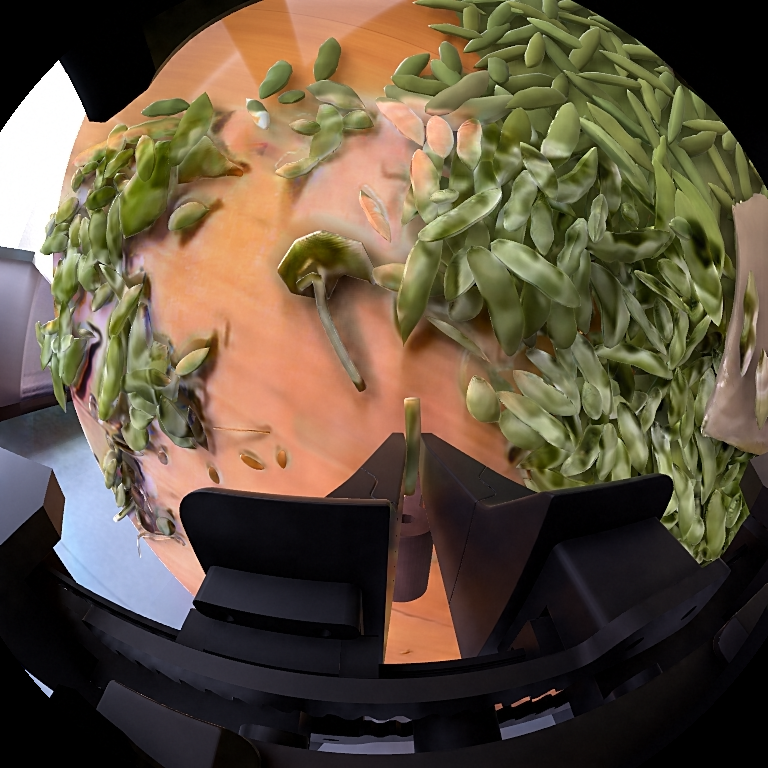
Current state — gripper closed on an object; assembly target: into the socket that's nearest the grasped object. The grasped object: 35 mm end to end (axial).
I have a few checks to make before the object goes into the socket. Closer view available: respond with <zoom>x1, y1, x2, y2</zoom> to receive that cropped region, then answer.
<zoom>330, 410, 480, 560</zoom>
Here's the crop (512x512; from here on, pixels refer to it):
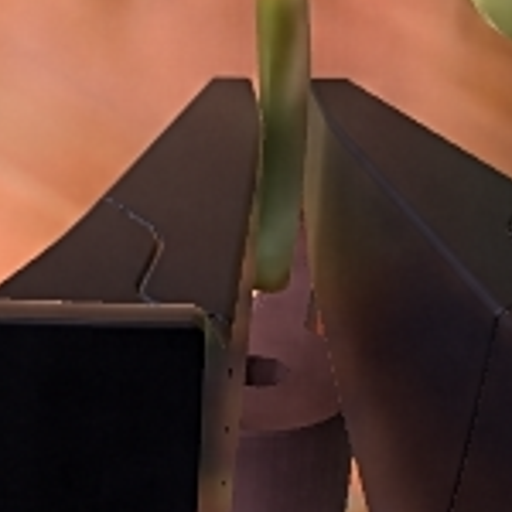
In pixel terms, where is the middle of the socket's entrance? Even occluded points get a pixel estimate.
(256, 371)
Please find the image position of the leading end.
(266, 282)
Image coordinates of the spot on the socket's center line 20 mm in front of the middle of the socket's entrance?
(268, 199)
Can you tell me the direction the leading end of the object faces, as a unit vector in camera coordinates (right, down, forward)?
[-0.02, 0.99, 0.16]
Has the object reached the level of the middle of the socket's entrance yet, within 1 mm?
no
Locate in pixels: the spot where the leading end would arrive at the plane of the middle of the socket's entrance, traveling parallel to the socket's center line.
(261, 349)
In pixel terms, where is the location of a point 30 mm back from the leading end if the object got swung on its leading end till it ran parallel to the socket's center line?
(283, 6)
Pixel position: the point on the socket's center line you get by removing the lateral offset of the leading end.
(261, 302)
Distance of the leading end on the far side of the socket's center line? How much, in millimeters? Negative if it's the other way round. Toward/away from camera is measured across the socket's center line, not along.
5
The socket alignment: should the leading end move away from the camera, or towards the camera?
towards
